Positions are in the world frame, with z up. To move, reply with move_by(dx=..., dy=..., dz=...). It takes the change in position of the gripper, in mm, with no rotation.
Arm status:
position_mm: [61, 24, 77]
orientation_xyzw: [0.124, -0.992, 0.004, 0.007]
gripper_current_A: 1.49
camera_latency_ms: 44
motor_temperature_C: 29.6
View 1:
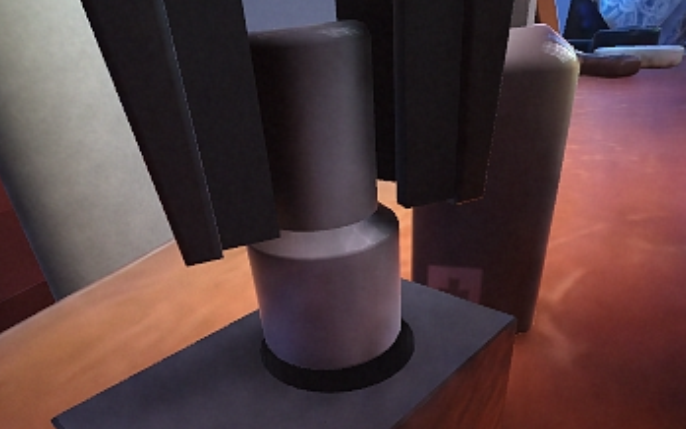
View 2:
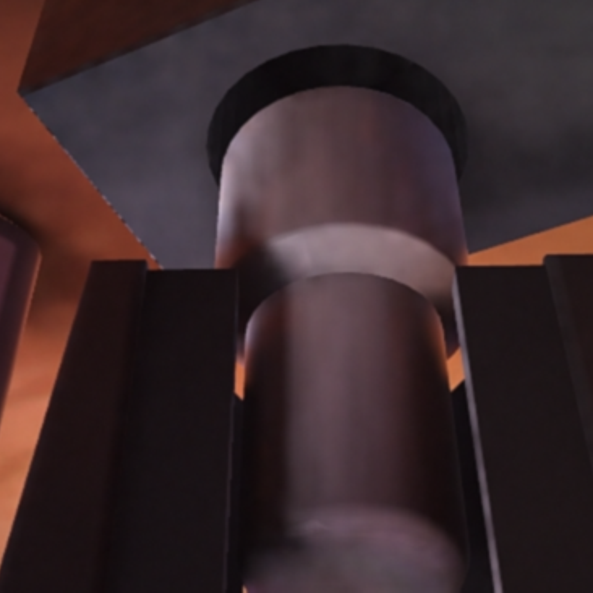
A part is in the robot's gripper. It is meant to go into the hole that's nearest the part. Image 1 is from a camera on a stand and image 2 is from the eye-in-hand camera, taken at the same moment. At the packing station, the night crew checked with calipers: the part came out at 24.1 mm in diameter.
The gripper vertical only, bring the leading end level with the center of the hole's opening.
move_by(dx=0, dy=0, dz=-1)
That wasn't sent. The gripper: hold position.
move_by(dx=0, dy=0, dz=0)
